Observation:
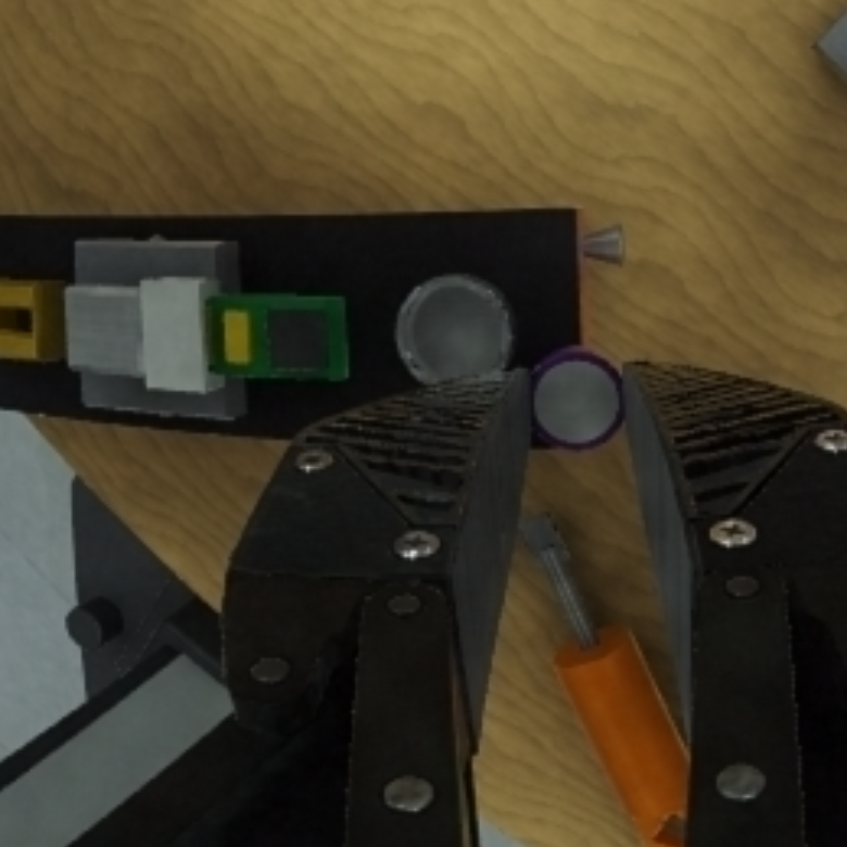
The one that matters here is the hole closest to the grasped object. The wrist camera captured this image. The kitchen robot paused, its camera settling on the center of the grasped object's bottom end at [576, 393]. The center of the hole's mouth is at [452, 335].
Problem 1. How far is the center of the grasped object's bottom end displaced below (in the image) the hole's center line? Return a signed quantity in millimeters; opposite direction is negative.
9.8
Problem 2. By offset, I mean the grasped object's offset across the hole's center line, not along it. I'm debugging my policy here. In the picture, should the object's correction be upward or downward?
Upward
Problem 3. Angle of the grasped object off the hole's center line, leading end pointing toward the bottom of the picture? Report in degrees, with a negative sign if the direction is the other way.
3
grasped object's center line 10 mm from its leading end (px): [576, 402]
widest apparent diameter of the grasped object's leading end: 98 px
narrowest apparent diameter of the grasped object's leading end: 94 px
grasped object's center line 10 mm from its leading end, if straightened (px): [569, 404]
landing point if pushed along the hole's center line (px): [579, 390]
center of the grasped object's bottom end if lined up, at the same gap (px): [447, 338]
